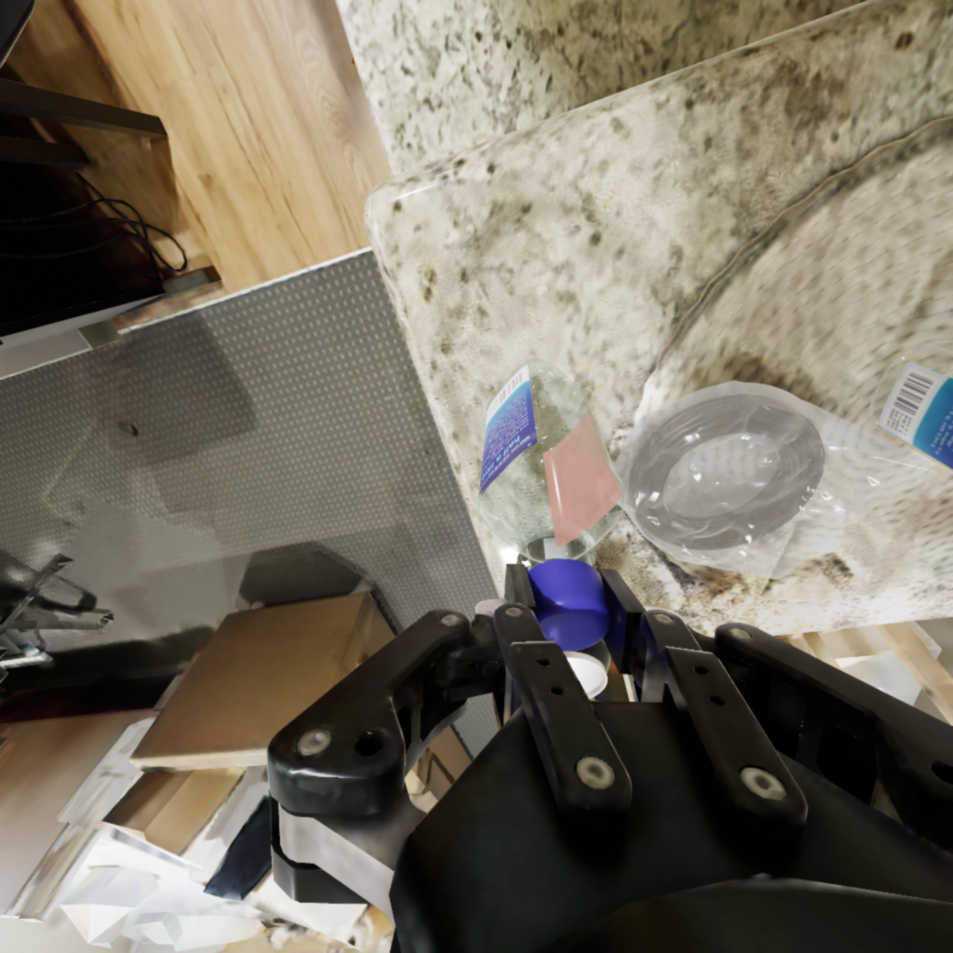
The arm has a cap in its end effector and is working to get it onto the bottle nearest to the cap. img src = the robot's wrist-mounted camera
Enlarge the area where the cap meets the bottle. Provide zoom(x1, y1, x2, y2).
zoom(470, 520, 620, 670)
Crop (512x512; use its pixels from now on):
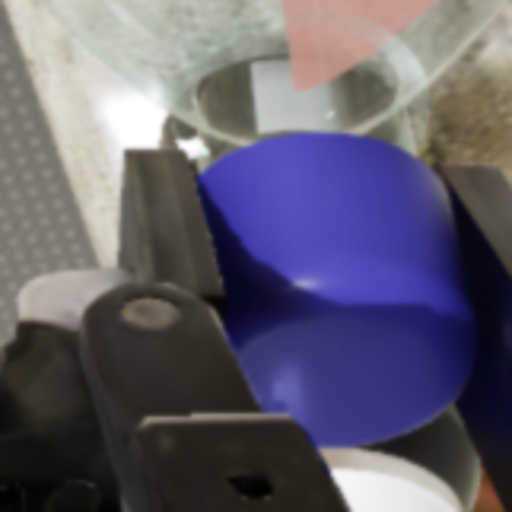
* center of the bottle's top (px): x=311, y=197
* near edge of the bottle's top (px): x=300, y=116
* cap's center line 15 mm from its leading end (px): x=328, y=339
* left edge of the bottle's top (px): x=201, y=207
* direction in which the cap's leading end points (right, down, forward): [0.04, -0.59, 0.81]
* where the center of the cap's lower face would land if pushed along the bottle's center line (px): x=306, y=200
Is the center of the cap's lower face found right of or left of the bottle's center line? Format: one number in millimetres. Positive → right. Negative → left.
-0.6
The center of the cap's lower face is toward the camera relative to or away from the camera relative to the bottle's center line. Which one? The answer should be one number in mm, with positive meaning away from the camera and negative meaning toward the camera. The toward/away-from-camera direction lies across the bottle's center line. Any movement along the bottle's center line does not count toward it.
+0.4
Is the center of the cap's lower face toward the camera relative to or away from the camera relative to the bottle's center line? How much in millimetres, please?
0.4 mm away
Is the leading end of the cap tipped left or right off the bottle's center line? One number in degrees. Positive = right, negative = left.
-1
